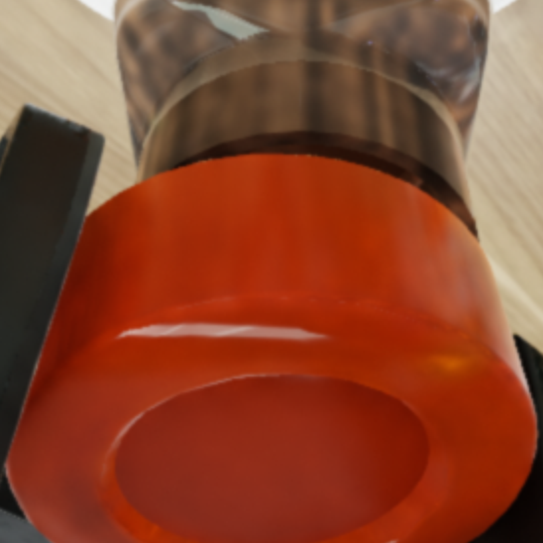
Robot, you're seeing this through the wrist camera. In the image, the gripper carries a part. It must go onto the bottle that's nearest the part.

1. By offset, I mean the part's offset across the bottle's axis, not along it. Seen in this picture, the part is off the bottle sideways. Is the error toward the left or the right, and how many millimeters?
Toward the left, 3.1 mm
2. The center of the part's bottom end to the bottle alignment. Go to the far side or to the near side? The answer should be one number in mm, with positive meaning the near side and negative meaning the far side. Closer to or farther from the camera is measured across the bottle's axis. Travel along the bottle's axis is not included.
-0.5
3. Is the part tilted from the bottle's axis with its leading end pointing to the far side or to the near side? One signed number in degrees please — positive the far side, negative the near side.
5
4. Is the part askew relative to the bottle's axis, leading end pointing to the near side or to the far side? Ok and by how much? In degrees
Far side, 5°
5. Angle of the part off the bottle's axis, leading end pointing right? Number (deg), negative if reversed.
-4
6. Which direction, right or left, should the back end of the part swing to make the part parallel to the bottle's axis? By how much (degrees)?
Left, 4°
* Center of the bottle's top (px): (300, 270)
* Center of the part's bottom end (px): (267, 339)
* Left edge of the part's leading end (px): (34, 345)
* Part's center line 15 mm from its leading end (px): (274, 473)
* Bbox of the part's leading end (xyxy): [31, 152, 496, 469]
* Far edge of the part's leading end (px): (267, 470)
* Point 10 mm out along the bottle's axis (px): (299, 347)
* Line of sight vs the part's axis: 48°
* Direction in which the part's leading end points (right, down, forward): [-0.05, -0.67, 0.74]
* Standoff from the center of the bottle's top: 9.5 mm
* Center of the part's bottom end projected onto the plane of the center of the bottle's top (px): (270, 266)
